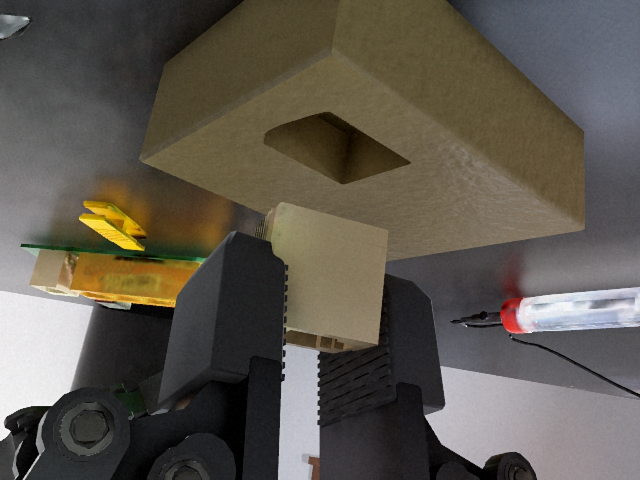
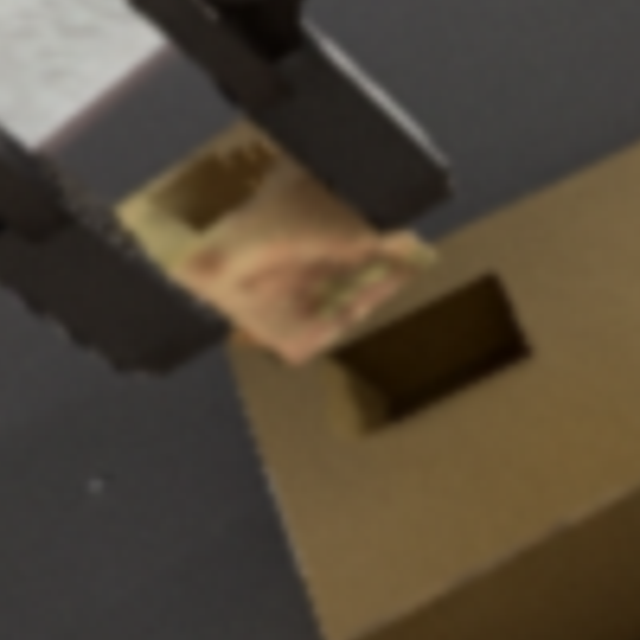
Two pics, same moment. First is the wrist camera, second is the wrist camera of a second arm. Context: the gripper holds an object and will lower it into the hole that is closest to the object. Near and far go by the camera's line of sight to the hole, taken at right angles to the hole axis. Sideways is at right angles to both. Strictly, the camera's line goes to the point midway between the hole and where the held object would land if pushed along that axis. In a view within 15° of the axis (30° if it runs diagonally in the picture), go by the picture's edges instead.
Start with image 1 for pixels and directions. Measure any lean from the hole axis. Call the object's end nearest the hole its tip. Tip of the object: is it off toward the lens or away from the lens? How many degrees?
Away from the lens, 1.5°
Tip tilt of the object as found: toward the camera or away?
As found, the tip is tilted 1.5° away from the camera.
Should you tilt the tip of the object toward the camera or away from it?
toward
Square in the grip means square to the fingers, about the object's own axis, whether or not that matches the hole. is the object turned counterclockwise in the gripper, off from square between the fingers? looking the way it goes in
yes
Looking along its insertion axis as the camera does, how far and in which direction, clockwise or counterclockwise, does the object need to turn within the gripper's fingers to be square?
It needs to turn 9.0° clockwise in the fingers.
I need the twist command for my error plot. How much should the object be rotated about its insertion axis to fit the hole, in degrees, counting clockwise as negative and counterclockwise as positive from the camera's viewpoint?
-21.4°
